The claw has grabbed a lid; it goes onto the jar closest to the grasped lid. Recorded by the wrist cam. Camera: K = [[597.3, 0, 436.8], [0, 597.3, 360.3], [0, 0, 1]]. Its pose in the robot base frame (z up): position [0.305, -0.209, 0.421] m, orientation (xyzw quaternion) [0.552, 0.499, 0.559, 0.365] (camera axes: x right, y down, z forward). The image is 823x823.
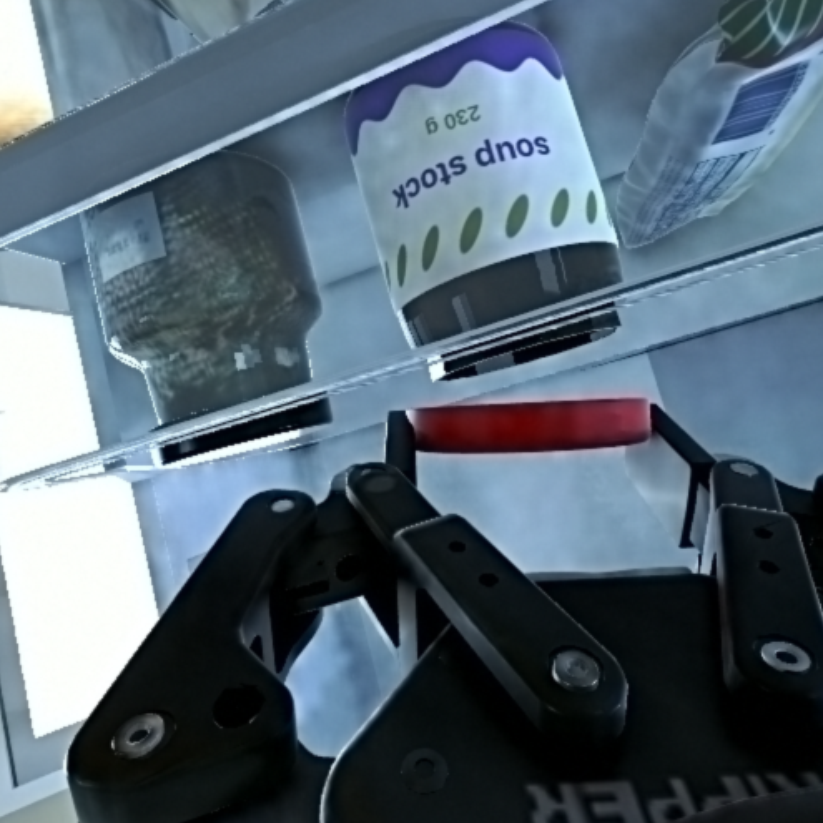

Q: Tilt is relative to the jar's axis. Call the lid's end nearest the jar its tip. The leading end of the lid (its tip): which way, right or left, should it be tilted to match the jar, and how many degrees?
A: Left, 12°

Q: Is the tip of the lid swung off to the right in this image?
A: Yes.

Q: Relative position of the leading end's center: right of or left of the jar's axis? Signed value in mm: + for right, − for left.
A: -4.1

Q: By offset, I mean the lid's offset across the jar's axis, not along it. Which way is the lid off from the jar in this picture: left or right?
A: left

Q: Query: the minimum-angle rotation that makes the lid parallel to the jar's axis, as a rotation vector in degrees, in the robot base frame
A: [-12, -3, 0]

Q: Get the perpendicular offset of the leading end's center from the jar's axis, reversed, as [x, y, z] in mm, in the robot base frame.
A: [13.7, 8.4, 0.0]

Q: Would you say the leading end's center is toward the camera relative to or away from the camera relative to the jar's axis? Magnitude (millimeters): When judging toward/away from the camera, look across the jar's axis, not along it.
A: Hard to tell from this view: somewhere between 32.0 mm toward and 5.0 mm toward. I'd look again from closer, or from another side.

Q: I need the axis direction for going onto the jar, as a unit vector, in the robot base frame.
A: [0.00, 0.00, -1.00]

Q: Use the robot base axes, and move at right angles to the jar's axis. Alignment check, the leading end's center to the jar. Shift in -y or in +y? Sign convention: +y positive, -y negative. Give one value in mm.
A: 8.4

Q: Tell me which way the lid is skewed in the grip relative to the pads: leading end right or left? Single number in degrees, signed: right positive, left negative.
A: -1
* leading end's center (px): (523, 403)
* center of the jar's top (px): (526, 356)
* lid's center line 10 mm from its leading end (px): (526, 440)
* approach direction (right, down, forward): [-0.25, -0.96, 0.11]
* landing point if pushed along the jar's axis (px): (511, 356)
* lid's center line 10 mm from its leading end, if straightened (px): (533, 439)
